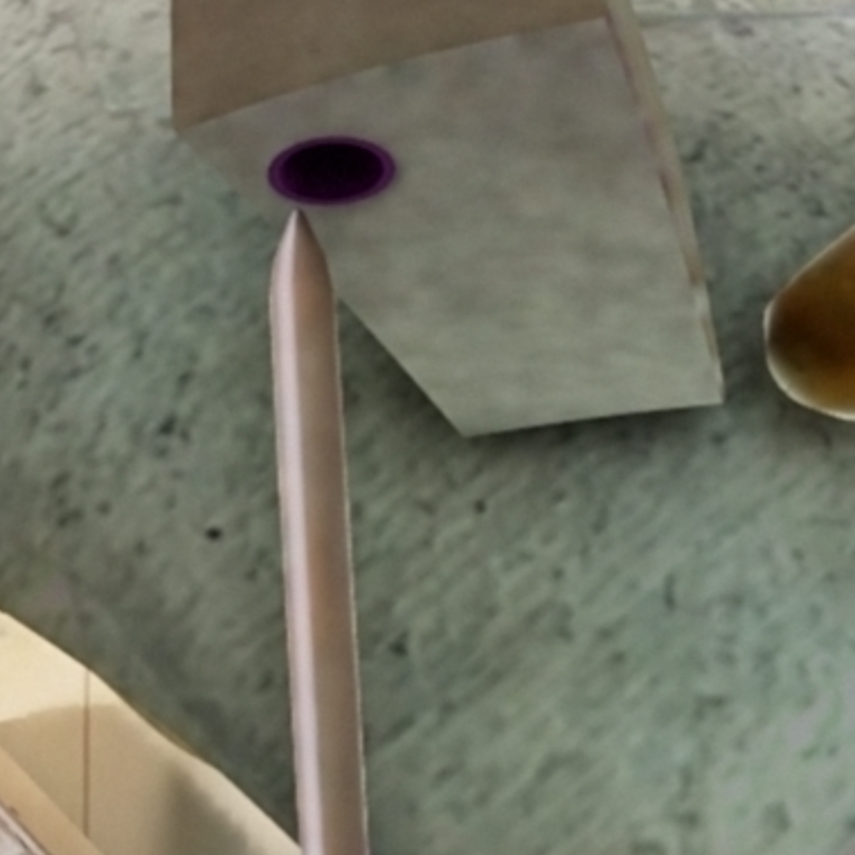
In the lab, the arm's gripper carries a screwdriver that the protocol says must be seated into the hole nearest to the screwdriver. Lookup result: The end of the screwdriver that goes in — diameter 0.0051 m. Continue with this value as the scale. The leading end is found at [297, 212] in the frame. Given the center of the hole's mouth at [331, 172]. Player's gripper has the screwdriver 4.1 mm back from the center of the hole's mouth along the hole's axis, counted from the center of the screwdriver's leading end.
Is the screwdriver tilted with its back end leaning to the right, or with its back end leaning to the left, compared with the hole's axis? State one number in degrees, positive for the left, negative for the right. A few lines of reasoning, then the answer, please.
Leading end at [297, 212]
50 mm back along its center line: [328, 783]
If it were straight, that would be at [338, 777]
The difference has a component of 11.6 px to the left
At about 13.49 px/mm, that's 11.6 / 13.49 = 0.9 mm
Its back end leans asin(0.9 / 50) = 1° that way, so its leading end points to the right
Answer: 1
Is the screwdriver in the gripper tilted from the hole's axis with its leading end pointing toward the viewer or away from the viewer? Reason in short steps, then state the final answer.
If it were straight, the screwdriver would be seen about 54° from end-on
It's seen about 58° from end-on
Its back end leans 58 - 54 = 4° away from the viewer, so its leading end points toward the viewer
Answer: Toward
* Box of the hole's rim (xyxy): [278, 142, 384, 200]
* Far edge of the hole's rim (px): [333, 200]
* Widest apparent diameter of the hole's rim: 106 px
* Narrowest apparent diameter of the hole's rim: 57 px
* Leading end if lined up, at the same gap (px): [334, 208]
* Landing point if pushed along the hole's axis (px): [294, 177]
